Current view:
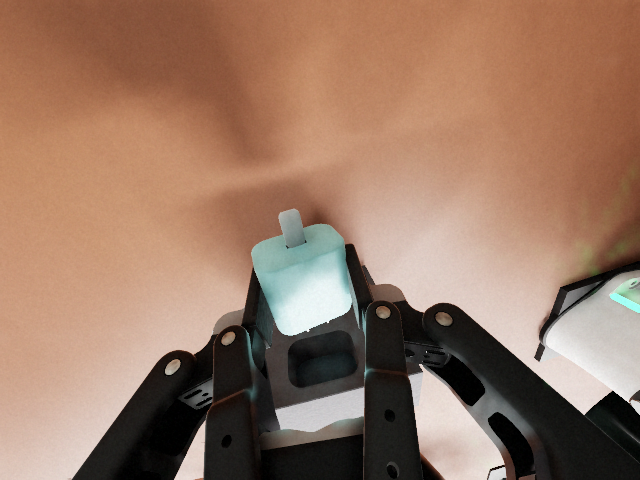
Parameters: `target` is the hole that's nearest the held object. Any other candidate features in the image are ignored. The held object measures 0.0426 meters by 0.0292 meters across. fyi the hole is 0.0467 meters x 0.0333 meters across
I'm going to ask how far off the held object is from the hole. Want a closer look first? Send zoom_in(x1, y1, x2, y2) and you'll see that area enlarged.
zoom_in(160, 150, 450, 440)
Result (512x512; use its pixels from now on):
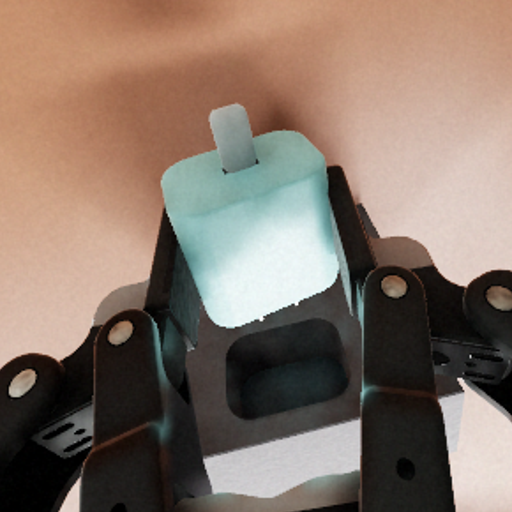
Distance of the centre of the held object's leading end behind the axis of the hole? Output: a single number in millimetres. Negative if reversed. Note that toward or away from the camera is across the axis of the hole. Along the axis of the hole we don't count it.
1
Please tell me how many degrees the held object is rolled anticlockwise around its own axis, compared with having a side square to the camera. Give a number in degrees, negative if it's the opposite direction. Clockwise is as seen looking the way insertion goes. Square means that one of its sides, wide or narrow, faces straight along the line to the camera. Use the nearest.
8
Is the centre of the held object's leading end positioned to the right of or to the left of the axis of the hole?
right
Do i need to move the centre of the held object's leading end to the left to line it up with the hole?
yes
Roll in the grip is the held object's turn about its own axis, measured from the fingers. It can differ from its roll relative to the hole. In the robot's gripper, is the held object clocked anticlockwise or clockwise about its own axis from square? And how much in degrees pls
anticlockwise, 16°
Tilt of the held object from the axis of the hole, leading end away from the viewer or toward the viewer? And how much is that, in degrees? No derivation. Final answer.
0°
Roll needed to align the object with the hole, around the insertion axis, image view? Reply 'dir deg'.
cw 12
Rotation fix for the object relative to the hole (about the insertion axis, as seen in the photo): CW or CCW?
CW
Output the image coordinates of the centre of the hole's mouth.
(285, 364)
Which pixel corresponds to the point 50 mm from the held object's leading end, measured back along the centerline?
(246, 188)
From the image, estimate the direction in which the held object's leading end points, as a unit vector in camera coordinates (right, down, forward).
[0.16, 0.85, 0.51]
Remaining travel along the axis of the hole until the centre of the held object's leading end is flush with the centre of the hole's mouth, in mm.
32 mm
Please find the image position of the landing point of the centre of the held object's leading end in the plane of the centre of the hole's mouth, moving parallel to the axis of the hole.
(291, 360)
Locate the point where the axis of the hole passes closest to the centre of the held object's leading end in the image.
(269, 310)
